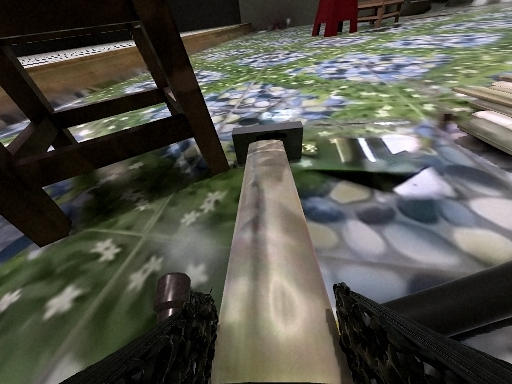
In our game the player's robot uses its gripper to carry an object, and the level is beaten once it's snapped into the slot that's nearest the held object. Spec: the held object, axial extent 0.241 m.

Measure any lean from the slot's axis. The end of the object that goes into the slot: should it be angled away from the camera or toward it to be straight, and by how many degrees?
Toward the camera, 11°
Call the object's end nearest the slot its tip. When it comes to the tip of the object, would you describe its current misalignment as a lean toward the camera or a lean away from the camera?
Away
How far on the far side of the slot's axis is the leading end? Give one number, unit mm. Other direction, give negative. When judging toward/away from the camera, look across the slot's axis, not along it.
-6.2
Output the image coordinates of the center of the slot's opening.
(271,136)
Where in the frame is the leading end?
(265,143)
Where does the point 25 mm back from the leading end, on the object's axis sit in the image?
(265,149)
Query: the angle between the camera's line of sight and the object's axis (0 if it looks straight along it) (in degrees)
17 degrees
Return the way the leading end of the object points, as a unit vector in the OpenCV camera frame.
[0.03, -0.53, 0.85]
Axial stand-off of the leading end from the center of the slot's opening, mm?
Hard to tell at this size: probably 7 to 38 mm. A closer look would help.
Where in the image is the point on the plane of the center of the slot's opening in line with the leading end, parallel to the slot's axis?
(264,132)
